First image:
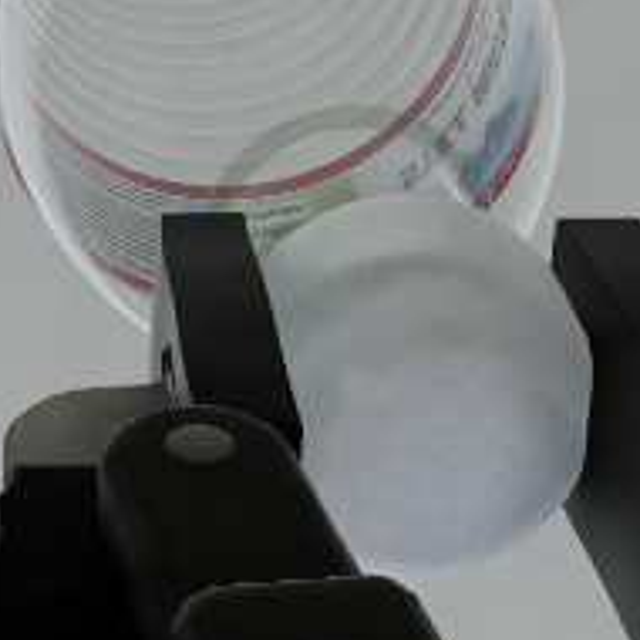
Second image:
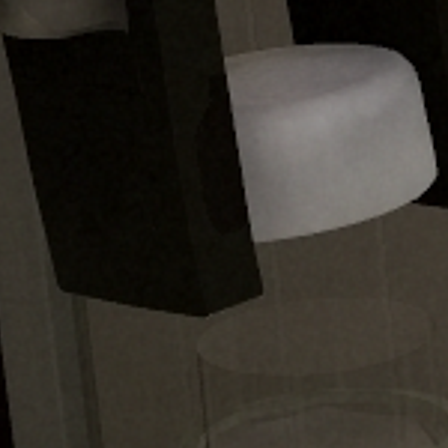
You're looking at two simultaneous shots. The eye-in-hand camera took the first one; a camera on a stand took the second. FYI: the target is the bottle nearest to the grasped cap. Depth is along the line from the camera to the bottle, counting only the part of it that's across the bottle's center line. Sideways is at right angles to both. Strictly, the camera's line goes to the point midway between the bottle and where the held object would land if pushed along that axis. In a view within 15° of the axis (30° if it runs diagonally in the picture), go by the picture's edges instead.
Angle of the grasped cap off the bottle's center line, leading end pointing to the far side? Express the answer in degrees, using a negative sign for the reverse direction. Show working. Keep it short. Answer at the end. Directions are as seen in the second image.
Leading end at (286, 200)
10 mm back along its center line: (267, 96)
If it were straight, that would be at (275, 96)
The difference has a component of 1.0 px to the far side
At about 2.84 px/mm, that's 1.0 / 2.84 = 0.4 mm
Its back end leans asin(0.4 / 10) = 2° that way, so its leading end points to the near side
=> -2

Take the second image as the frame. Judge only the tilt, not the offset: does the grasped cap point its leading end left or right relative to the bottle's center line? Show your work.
Leading end at (286, 200)
10 mm back along its center line: (267, 96)
If it were straight, that would be at (275, 96)
The difference has a component of 8.2 px left
At about 10.95 px/mm, that's 8.2 / 10.95 = 0.7 mm
Its back end leans asin(0.7 / 10) = 4° that way, so its leading end points right
=> Right

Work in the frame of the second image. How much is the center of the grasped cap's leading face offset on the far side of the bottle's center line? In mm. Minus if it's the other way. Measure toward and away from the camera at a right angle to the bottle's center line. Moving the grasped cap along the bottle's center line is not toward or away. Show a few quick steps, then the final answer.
The second image: leading end at (286, 200), bottle at (316, 335)
The first image: leading end at (397, 356), bottle at (368, 300)
Let g be the gap along the axis, d the offset away from the second image's camera, and s the offset to the right in the second image
s ≈ -1.5 mm
In the second image it looks 12.8 mm out along the axis: 0.95 g + 0.31 d = 12.8
In the first image it looks 0.5 mm across the axis (right is positive): 0.9 d + 0.44 s = 0.5
Solving: g = 13.1 mm, d = 1.3 mm
=> 1.3

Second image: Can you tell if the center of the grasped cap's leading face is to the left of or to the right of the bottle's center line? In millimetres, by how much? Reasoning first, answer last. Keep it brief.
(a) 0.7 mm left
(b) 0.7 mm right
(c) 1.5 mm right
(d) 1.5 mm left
Leading end at (286, 200), bottle at (316, 335)
Gap along the axis ≈ 13.0 mm
Pushed straight on, it lands at (299, 332)
Its miss has a component of 16.4 px left
Scale that way ≈ 10.75 px/mm
Offset = 16.4 / 10.75 = 1.5 mm
=> d
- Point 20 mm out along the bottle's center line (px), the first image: (418, 423)
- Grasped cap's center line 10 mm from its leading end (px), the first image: (420, 413)
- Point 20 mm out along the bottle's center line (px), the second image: (296, 130)
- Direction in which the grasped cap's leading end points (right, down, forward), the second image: [0.13, 0.94, 0.32]
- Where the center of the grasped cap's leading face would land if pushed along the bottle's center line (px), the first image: (366, 280)
